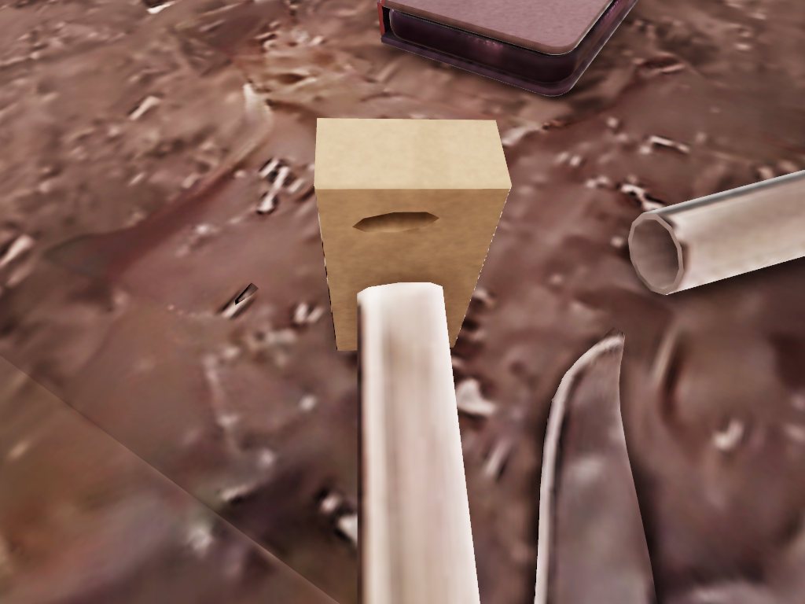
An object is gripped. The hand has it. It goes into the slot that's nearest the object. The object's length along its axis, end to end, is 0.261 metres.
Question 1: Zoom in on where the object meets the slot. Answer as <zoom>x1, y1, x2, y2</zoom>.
<zoom>210, 30, 700, 520</zoom>
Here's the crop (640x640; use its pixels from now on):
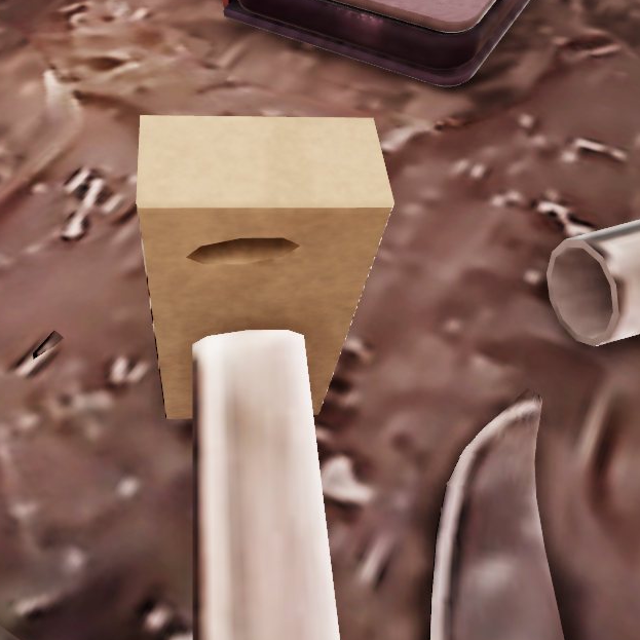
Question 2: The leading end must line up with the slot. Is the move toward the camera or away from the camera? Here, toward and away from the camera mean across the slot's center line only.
toward
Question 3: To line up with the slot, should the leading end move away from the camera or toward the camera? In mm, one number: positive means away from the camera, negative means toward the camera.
-3
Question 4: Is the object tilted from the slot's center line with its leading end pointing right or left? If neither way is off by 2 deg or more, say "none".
none
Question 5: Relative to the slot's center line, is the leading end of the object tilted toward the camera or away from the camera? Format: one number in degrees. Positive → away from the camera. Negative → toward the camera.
2
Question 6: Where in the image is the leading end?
(248, 339)
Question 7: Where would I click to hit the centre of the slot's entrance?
(242, 251)
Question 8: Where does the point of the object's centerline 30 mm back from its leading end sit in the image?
(262, 590)
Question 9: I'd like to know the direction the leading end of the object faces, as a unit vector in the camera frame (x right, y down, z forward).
[-0.05, -0.84, 0.54]
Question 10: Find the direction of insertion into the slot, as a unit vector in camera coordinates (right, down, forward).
[-0.06, -0.86, 0.51]
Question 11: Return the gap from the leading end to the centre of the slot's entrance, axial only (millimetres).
12 mm
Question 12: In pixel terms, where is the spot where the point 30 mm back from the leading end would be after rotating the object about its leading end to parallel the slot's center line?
(265, 591)
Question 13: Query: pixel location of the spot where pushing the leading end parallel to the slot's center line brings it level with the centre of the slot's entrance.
(243, 267)
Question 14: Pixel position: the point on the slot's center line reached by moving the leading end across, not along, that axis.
(247, 324)
